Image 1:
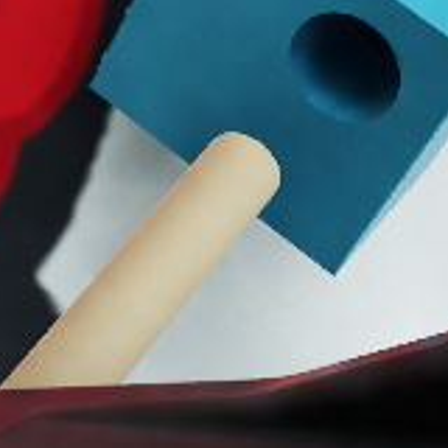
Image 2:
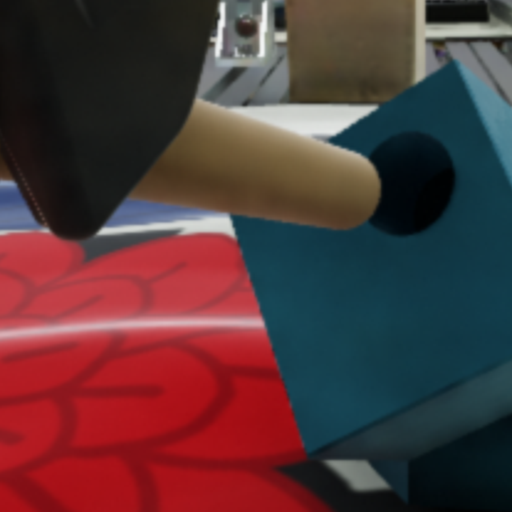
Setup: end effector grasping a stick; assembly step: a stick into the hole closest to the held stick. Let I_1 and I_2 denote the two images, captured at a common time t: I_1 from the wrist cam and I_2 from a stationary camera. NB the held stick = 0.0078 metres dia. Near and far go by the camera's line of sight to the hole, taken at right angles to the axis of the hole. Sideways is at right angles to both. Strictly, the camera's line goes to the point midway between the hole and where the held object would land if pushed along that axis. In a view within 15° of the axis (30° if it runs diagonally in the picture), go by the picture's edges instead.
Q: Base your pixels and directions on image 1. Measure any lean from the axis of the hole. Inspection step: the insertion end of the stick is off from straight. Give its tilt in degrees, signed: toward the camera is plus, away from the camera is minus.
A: 11°
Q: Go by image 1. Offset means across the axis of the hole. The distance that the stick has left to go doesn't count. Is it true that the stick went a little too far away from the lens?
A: Yes
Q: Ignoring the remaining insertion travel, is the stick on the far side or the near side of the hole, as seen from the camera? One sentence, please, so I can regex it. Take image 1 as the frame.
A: It is on the far side.
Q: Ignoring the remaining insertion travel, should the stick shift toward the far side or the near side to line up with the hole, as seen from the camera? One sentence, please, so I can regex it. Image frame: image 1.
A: It should shift toward the near side.
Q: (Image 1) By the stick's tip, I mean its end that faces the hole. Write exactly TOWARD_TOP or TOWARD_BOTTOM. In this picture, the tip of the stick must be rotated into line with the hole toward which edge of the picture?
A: TOWARD_BOTTOM
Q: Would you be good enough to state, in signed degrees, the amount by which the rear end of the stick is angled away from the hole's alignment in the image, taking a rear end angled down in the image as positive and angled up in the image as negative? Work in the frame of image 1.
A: +5°
